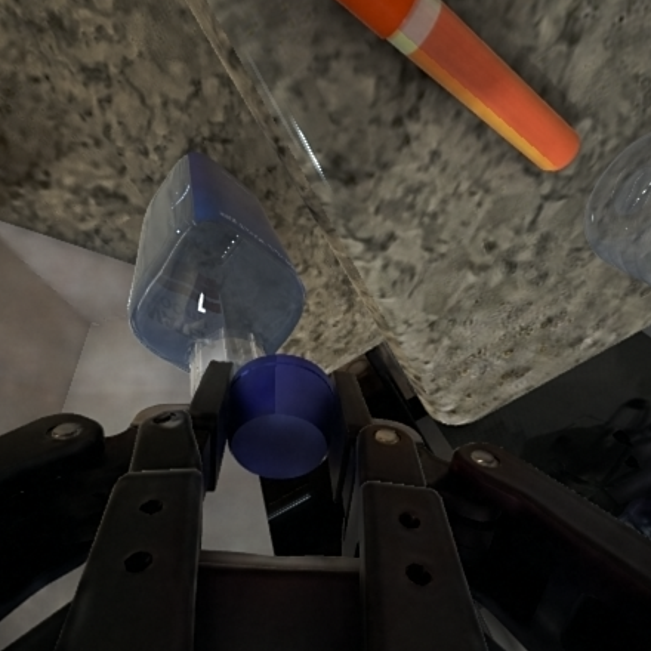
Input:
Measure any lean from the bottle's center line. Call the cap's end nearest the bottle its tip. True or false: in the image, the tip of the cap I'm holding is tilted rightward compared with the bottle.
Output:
True
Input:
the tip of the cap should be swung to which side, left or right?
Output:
left
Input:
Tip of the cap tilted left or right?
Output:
Right
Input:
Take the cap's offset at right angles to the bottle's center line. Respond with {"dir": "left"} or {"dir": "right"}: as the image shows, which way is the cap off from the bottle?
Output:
{"dir": "right"}
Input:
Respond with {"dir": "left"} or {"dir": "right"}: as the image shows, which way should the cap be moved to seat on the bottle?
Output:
{"dir": "left"}
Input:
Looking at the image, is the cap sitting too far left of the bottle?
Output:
No
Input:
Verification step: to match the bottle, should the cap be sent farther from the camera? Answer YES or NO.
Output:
YES
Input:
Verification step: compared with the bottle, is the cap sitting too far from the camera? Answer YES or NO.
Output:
NO
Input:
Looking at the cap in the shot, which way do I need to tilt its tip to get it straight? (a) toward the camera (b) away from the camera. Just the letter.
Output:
a
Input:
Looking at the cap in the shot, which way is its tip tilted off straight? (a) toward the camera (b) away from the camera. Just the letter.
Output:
b
